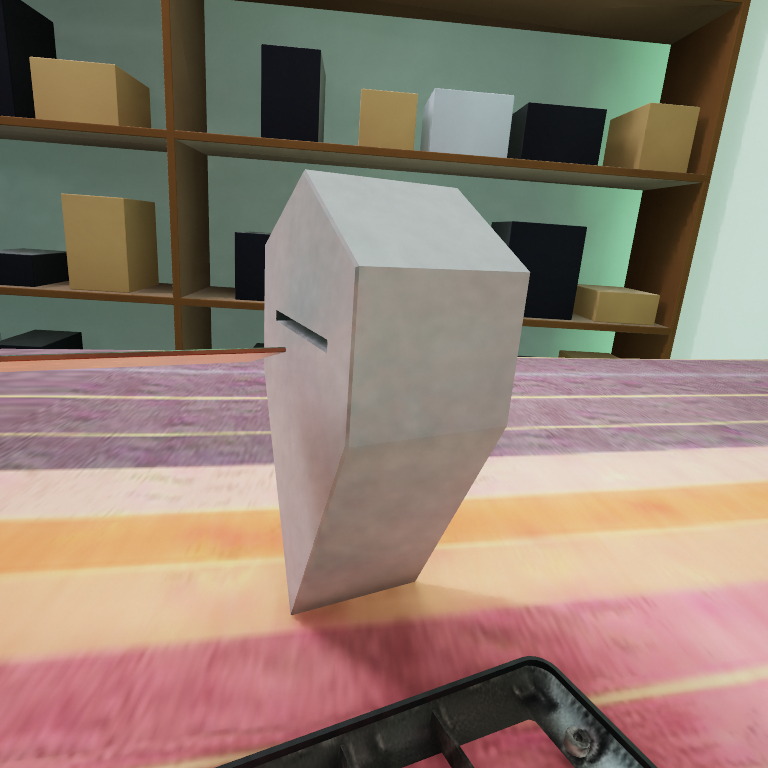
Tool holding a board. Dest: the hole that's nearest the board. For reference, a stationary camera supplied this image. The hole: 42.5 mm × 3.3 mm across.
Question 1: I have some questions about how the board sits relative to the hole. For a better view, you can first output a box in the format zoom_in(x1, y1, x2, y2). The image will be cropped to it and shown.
zoom_in(0, 50, 470, 520)
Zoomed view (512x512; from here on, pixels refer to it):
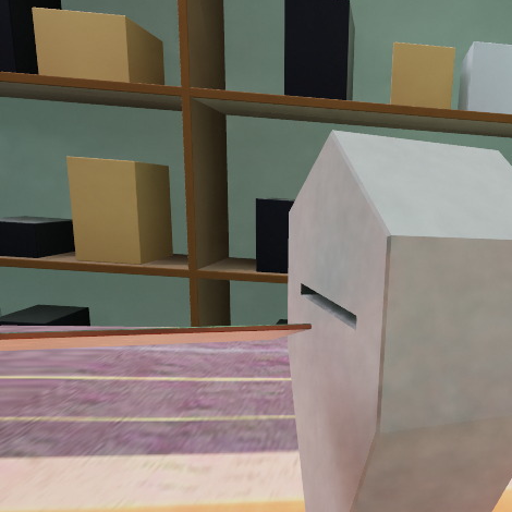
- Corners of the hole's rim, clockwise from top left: [300, 282], [357, 315], [356, 330], [300, 294]
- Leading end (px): [289, 332]
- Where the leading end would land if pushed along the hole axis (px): [329, 330]
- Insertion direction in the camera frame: [0.89, -0.07, 0.46]
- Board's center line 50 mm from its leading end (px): [43, 341]

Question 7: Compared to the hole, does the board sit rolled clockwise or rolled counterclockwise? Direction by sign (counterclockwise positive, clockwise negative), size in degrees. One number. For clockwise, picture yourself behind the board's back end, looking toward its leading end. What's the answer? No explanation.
18
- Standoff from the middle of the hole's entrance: 10.0 mm
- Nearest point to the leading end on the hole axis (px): [285, 304]

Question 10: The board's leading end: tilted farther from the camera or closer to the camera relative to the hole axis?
Closer

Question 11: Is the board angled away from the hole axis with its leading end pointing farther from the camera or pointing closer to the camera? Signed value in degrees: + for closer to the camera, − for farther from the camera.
2

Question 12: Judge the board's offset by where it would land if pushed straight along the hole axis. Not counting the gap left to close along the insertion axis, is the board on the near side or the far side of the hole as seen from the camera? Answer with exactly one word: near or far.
near

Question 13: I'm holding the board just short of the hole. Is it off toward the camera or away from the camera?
It's off toward the camera.
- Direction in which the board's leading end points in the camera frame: [0.90, -0.06, 0.44]
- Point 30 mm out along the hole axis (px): [198, 306]
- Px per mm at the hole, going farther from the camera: 1.3
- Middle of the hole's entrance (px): [325, 303]
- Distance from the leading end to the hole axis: 7.0 mm
